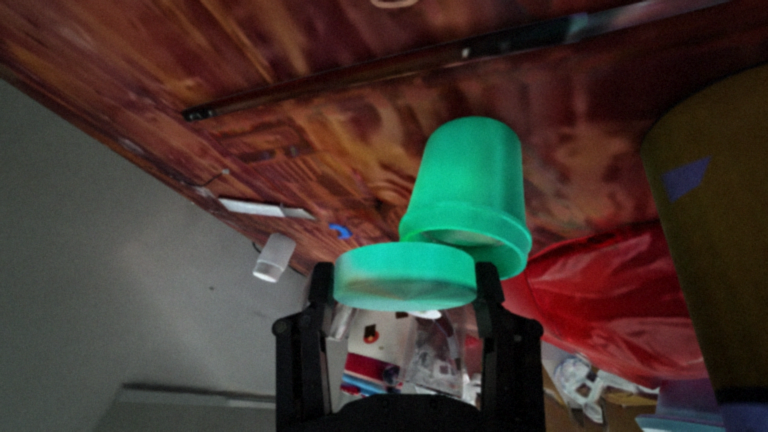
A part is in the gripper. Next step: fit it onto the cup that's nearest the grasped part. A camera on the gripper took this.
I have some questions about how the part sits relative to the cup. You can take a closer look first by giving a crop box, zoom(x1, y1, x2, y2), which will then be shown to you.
zoom(170, 50, 550, 430)
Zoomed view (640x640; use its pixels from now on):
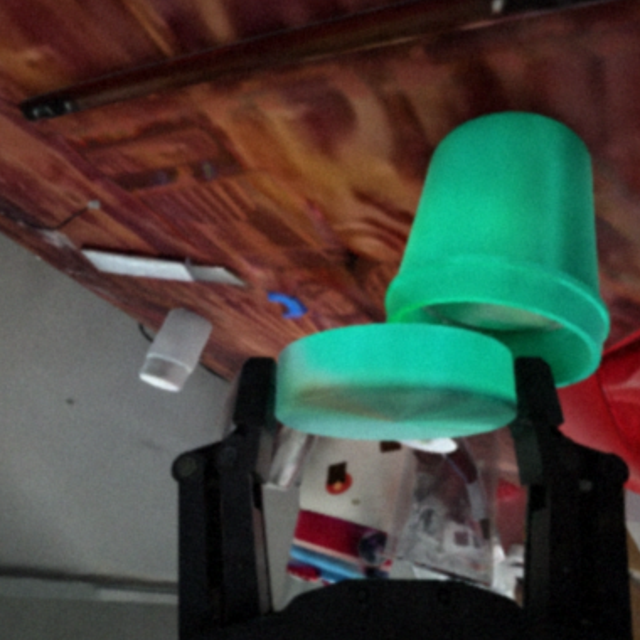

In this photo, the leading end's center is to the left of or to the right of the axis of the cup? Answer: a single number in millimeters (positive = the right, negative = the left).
-25.0

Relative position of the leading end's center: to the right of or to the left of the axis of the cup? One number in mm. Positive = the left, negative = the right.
25.0

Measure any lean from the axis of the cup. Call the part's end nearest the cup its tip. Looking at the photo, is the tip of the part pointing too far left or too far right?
It's pointing too far left.

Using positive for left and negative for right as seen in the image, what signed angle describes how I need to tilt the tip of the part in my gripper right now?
-13.3°

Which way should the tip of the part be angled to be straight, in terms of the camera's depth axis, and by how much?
Away from the camera, 4.0°

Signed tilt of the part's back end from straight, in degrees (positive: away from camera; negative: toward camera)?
+4.0°

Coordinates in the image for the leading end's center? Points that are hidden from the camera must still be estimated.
(393, 367)

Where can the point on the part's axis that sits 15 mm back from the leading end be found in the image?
(394, 420)

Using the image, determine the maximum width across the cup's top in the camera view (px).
218 px

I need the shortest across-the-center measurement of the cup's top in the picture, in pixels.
89 px

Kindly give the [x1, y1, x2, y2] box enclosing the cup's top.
[386, 297, 601, 390]

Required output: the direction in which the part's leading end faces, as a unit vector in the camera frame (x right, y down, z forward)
[0.01, -0.88, 0.47]

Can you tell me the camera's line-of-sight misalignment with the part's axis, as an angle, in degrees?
72.8 degrees

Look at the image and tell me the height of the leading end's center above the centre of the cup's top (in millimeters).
10.5 mm

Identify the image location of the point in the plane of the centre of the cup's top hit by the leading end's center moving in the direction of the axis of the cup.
(400, 334)
